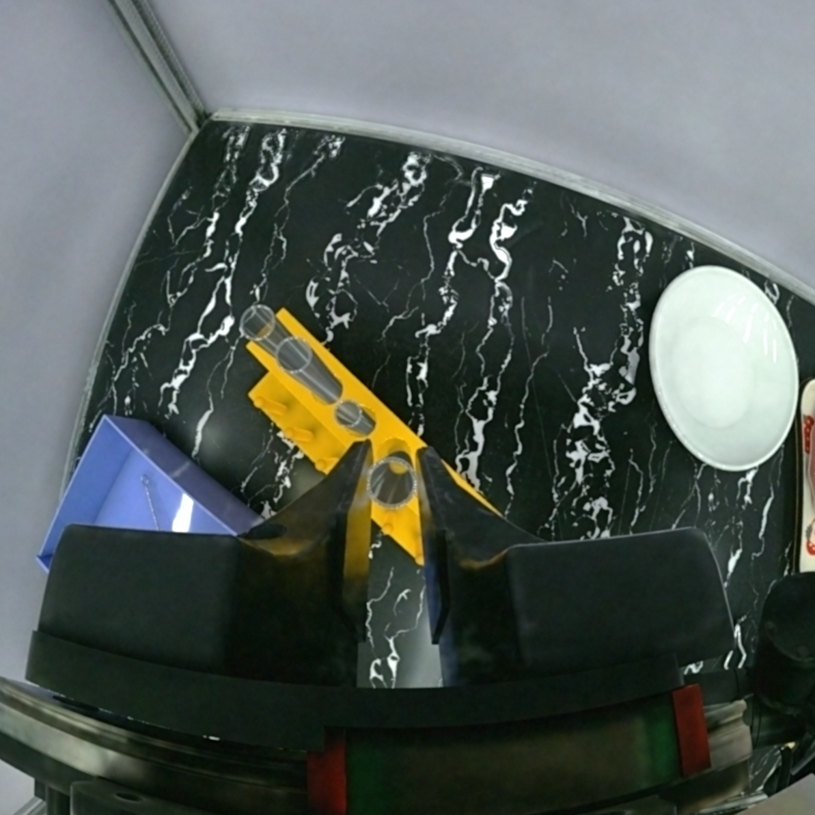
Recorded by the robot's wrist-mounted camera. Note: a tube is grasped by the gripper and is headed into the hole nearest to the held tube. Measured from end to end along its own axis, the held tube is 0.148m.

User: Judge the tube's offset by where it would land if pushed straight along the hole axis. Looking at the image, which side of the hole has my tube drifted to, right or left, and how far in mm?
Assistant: Right, 4 mm

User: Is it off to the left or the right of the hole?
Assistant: right

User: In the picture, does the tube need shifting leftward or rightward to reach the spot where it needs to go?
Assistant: It needs shifting leftward.

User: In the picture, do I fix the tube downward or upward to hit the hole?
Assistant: Fix it upward in the picture.
